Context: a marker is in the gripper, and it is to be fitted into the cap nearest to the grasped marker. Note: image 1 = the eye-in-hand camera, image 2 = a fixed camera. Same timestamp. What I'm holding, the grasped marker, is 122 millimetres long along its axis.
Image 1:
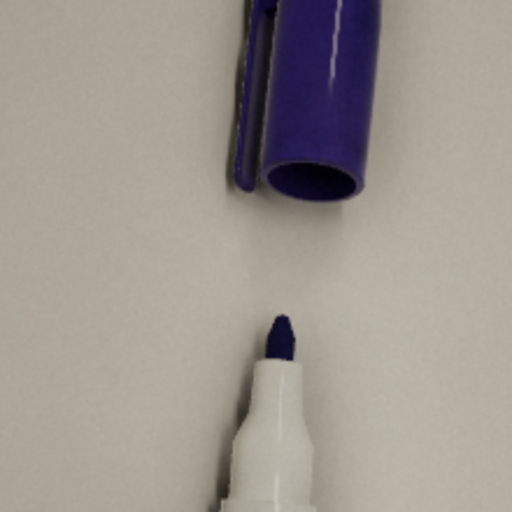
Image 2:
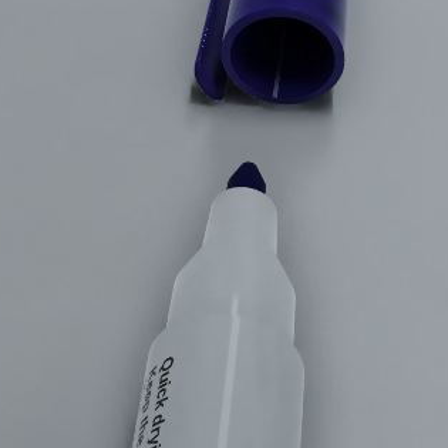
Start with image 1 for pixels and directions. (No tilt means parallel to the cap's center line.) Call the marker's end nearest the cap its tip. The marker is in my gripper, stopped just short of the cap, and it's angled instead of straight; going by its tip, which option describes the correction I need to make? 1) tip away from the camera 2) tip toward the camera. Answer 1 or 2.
2
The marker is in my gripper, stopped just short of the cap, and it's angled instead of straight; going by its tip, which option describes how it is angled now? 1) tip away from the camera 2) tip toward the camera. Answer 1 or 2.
1
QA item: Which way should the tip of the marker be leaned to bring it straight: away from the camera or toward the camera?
The tip should be leaned 1.9° toward the camera.
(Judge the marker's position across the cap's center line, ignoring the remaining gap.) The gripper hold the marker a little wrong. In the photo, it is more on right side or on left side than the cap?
Left side
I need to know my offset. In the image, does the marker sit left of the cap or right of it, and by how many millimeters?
Left of it, 2.3 mm
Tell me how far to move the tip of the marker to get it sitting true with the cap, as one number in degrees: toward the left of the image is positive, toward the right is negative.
-1.8°
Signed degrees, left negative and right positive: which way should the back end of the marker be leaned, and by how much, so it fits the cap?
-1.8°
